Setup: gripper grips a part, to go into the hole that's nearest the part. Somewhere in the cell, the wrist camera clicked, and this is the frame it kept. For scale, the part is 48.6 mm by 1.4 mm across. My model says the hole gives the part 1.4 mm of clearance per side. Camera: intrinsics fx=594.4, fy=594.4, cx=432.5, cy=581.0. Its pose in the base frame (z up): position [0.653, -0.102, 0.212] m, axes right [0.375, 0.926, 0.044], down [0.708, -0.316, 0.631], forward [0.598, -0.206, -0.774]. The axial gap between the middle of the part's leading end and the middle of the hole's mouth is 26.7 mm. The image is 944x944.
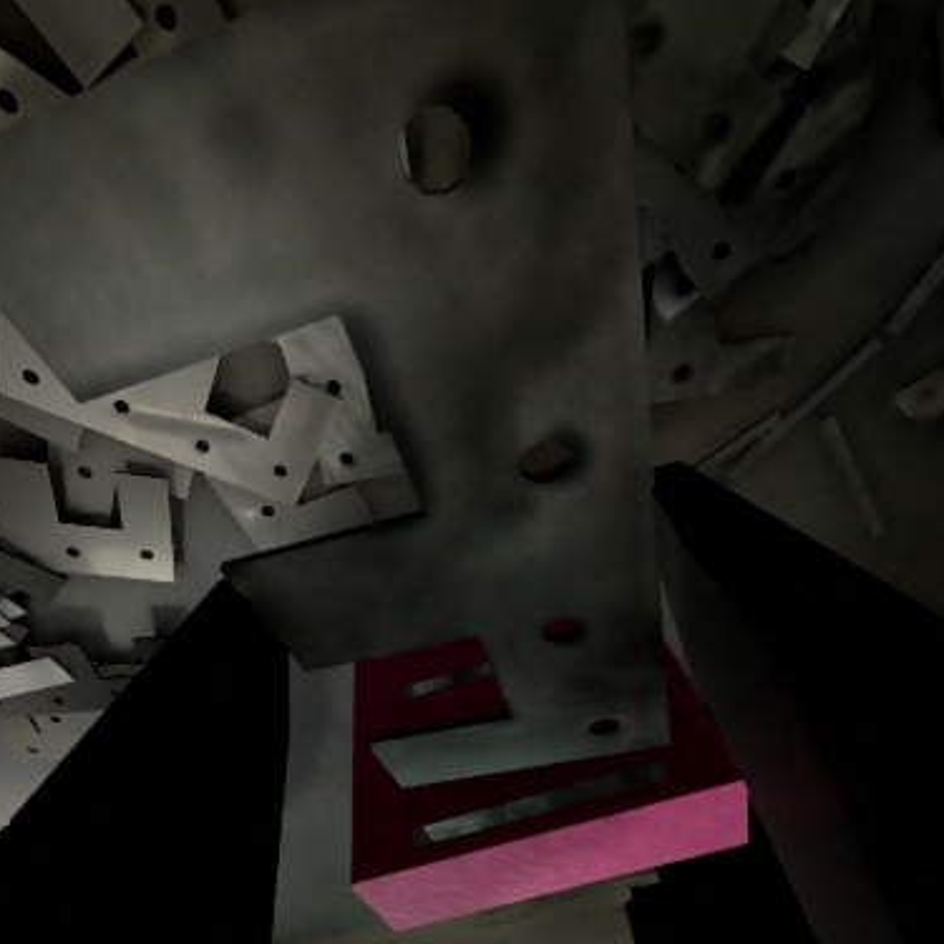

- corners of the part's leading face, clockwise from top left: [402, 780], [667, 737], [670, 744], [402, 787]
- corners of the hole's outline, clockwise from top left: [423, 826], [647, 764], [655, 782], [424, 844]
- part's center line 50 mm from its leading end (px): [450, 585]
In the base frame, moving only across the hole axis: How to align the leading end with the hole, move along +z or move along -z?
-z
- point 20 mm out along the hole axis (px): [511, 755]
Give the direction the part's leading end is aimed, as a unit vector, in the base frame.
[0.99, -0.07, -0.12]
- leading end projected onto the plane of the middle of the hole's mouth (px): [559, 832]
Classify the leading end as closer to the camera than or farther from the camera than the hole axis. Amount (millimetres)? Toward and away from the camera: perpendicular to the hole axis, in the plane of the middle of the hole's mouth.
closer, 8 mm
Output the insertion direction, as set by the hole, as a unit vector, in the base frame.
[1.00, -0.05, 0.00]
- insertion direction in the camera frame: [0.33, 0.72, 0.61]
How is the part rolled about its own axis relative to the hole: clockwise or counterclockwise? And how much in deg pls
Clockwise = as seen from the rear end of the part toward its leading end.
clockwise, 7 degrees
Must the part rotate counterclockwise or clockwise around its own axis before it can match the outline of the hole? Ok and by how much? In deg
counterclockwise, 7 degrees
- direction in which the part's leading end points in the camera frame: [0.31, 0.65, 0.70]
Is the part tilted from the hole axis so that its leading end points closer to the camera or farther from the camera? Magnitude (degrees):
farther, 7 degrees
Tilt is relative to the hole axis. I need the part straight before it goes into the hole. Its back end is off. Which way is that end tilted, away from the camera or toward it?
Toward the camera.
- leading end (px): [529, 763]
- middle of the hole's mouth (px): [534, 805]
